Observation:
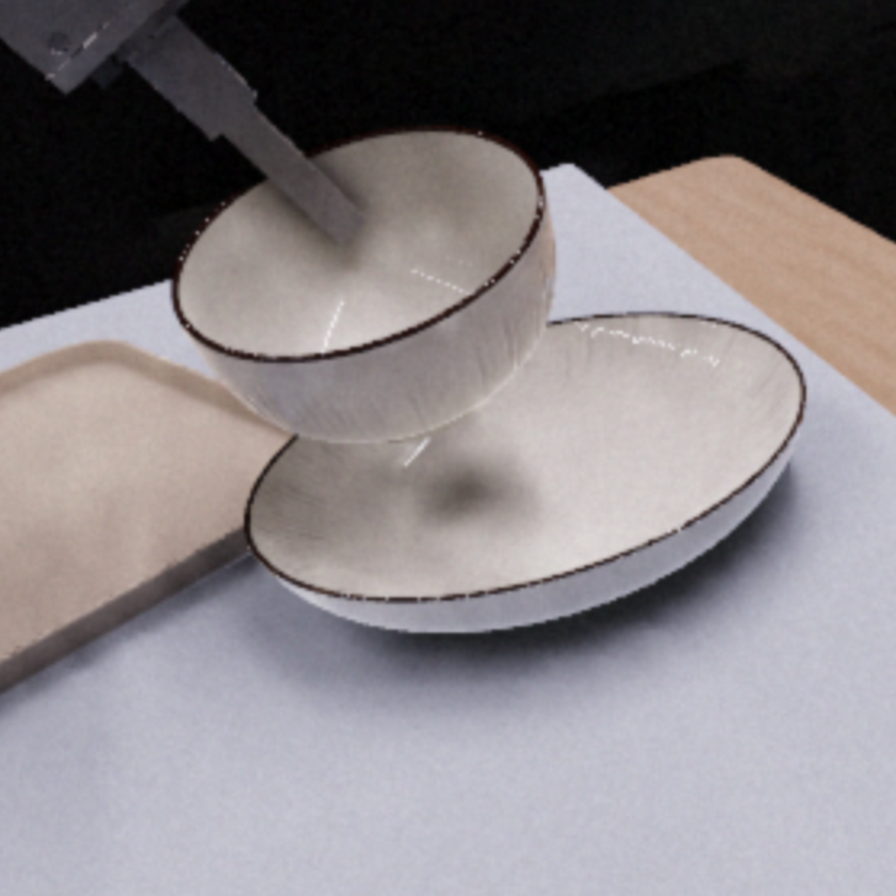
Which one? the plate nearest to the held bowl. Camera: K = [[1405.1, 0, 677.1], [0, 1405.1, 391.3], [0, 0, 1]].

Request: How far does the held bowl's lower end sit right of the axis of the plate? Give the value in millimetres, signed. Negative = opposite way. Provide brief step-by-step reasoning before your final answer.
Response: Leading end at x=421, y=387, plate at x=524, y=432
Gap along the axis ≈ 10.1 mm
Pushed straight in, it lands at x=429, y=413
Its miss has a component of 85.4 px left
Scale that way ≈ 3.09 px/mm
Offset = 85.4 / 3.09 = 27.6 mm
=> -27.6
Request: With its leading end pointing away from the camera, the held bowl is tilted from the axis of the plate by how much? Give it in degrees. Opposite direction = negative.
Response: 16
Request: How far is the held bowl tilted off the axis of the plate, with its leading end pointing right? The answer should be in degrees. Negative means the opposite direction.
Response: 3
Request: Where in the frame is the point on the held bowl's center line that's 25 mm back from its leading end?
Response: x=398, y=330
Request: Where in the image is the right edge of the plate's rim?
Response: x=786, y=354
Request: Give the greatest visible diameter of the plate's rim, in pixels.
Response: 569 px
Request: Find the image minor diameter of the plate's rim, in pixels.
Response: 245 px
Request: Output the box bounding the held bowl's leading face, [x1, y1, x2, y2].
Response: [342, 333, 501, 445]
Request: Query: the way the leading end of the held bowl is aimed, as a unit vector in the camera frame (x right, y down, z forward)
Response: [0.18, 0.73, 0.66]
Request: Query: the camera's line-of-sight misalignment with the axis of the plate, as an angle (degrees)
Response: 65 deg
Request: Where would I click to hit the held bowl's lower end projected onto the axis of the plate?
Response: x=516, y=404
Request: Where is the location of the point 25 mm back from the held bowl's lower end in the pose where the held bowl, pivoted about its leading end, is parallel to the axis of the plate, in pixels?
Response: x=400, y=319
